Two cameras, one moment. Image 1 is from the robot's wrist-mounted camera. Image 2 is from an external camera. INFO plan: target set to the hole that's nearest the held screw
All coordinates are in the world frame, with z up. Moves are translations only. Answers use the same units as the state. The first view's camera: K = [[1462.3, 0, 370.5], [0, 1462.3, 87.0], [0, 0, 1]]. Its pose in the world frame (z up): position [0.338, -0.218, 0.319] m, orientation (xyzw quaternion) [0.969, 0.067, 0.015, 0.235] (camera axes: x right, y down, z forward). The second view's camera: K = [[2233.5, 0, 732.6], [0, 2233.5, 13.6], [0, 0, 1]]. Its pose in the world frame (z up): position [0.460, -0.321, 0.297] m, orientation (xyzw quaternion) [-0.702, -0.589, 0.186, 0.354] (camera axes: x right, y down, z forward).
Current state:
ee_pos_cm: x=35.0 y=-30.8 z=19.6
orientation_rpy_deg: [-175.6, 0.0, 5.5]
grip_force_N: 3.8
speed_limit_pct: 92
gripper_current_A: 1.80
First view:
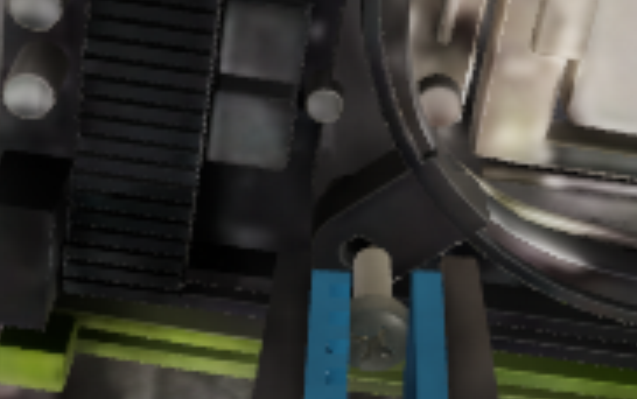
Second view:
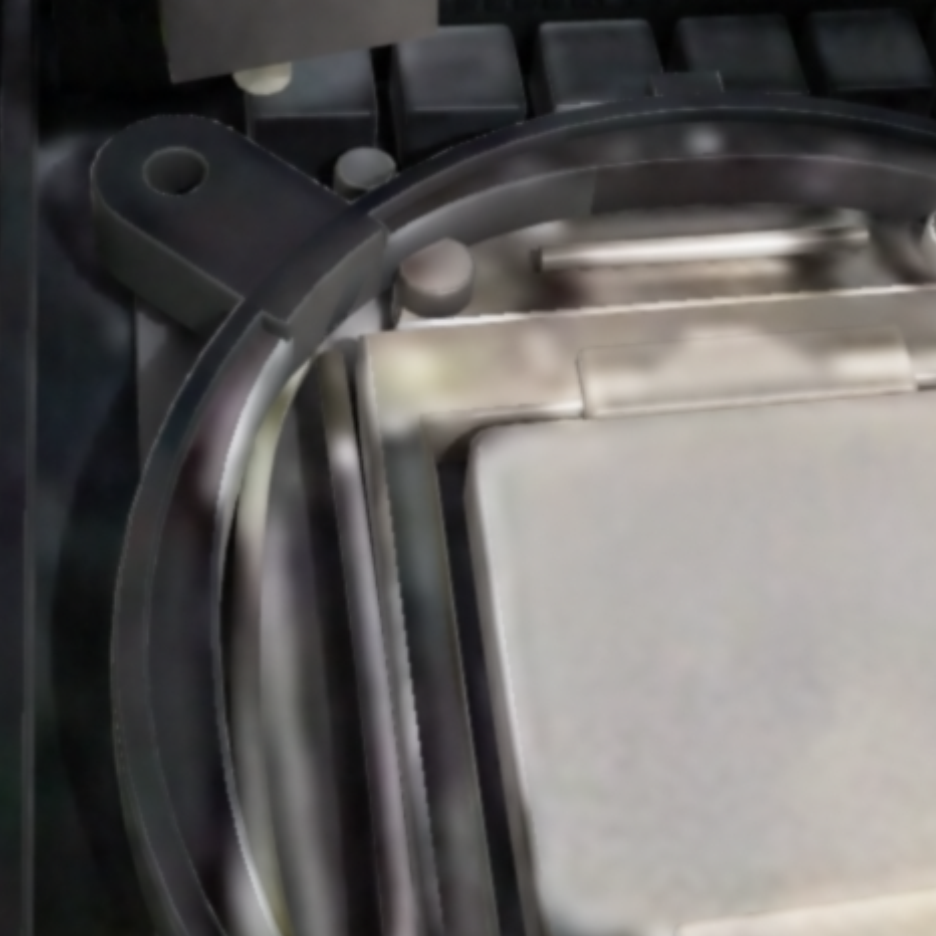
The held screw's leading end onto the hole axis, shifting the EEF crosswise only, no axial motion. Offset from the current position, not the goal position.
x=-0.1 y=-0.6 z=0.0
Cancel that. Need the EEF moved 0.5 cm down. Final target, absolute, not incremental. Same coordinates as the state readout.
x=35.0 y=-30.8 z=19.1
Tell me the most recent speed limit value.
92%
